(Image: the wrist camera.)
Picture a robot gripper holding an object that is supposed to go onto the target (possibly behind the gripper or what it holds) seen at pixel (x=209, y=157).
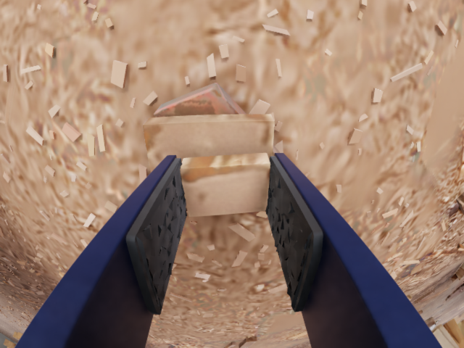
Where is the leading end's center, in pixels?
(226, 180)
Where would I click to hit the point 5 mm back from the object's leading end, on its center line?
(226, 187)
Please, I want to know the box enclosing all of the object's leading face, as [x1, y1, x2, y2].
[181, 152, 267, 205]
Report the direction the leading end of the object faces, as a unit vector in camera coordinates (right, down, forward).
[-0.02, -0.53, 0.85]
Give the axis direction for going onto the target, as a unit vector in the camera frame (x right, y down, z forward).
[-0.02, -0.56, 0.83]
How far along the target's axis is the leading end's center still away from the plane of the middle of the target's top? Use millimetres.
8.3 mm
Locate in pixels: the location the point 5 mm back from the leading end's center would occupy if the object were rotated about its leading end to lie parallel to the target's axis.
(226, 188)
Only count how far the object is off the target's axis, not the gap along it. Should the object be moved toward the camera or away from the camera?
toward the camera
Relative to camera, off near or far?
Far
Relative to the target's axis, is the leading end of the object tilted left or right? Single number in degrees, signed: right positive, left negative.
-0.1
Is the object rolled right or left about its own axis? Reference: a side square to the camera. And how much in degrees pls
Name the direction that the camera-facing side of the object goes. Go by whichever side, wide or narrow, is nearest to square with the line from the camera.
4.2° left
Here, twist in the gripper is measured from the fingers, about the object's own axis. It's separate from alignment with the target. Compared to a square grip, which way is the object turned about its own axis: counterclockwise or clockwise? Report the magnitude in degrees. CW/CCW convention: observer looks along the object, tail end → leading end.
3.0° counterclockwise
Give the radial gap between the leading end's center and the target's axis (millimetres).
9.4
